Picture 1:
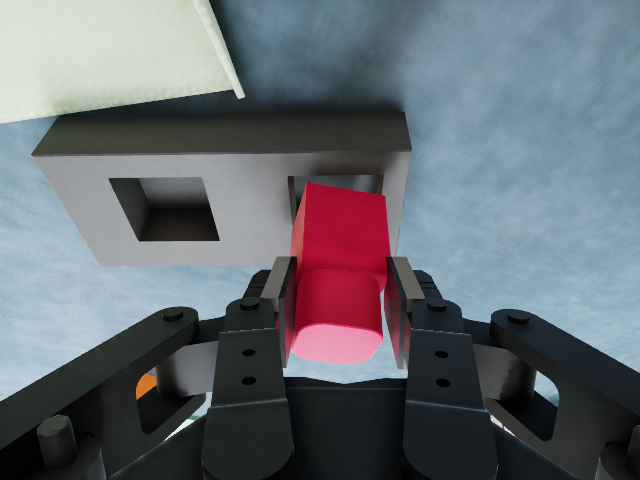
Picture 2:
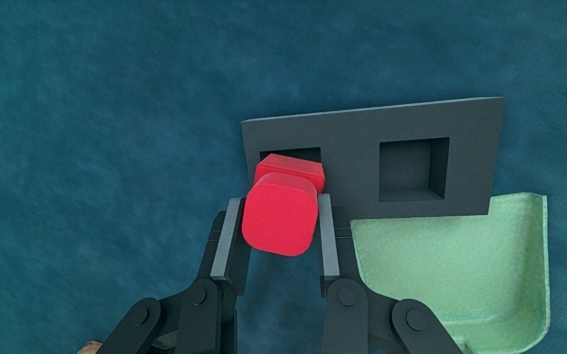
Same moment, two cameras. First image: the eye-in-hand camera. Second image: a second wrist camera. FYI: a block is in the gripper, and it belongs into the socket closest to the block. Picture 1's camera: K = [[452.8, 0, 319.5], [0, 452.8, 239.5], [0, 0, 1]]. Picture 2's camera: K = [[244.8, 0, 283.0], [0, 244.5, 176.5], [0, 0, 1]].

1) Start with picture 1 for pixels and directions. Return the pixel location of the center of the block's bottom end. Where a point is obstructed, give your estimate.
[336, 214]

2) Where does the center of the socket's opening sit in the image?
[335, 210]

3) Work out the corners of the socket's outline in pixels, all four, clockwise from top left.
[287, 175], [383, 174], [377, 240], [293, 240]

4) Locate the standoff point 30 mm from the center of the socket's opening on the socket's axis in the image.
[336, 266]

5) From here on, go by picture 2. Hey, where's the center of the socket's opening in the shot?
[292, 178]

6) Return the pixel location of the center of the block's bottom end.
[291, 183]

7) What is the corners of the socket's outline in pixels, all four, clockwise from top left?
[259, 151], [320, 146], [323, 205], [266, 207]

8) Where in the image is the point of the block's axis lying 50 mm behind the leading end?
[281, 213]

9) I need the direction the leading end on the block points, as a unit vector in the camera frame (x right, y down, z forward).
[0.11, -0.23, 0.97]

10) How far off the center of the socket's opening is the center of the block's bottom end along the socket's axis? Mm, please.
4.0 mm

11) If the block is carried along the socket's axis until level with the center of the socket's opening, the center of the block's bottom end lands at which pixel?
[291, 181]

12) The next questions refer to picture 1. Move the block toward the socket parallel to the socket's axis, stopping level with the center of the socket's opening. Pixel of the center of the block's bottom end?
[336, 207]

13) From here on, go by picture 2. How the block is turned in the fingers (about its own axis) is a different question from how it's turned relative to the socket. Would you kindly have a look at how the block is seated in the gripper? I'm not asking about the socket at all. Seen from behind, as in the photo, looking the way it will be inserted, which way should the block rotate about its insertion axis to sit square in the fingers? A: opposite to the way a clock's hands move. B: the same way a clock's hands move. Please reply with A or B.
A

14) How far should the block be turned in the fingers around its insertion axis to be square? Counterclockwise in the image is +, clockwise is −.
15°

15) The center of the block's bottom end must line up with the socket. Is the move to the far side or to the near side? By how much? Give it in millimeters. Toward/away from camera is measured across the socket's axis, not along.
Near side, 1.6 mm

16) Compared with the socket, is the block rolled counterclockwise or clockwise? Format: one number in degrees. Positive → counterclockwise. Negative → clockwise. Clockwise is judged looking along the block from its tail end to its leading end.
-15

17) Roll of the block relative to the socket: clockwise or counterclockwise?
Clockwise

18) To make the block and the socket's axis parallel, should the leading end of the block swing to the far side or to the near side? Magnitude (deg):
Near side, 4 degrees

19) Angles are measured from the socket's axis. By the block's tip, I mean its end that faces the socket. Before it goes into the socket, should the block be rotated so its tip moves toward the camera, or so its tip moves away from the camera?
It should be rotated so its tip moves toward the camera.

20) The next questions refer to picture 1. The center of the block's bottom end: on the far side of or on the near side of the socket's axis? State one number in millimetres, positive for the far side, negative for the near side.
-1.5
